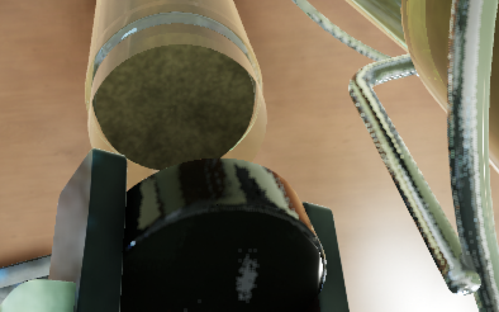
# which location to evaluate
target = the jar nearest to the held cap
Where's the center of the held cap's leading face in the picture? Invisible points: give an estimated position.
[201, 242]
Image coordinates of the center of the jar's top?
[175, 105]
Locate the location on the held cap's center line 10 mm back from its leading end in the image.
[212, 280]
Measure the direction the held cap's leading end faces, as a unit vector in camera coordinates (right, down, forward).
[-0.18, -0.49, 0.85]
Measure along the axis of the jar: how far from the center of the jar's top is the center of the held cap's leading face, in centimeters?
2.89 cm
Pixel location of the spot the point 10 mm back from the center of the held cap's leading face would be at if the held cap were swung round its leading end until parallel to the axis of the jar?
[206, 278]
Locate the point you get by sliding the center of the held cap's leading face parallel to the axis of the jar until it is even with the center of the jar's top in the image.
[190, 161]
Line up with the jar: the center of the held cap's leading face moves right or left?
Left
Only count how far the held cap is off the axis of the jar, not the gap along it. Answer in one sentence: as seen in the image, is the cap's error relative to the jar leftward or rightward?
Its error is rightward.
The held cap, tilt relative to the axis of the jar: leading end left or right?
Left
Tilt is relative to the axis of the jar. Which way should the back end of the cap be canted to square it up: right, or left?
It should be canted left.
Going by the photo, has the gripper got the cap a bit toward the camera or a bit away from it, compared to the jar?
A bit away from the camera, 16.2 mm.
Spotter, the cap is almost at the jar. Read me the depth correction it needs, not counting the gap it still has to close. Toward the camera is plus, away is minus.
+16.2 mm
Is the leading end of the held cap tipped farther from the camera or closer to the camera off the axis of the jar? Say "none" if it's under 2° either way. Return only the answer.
Closer
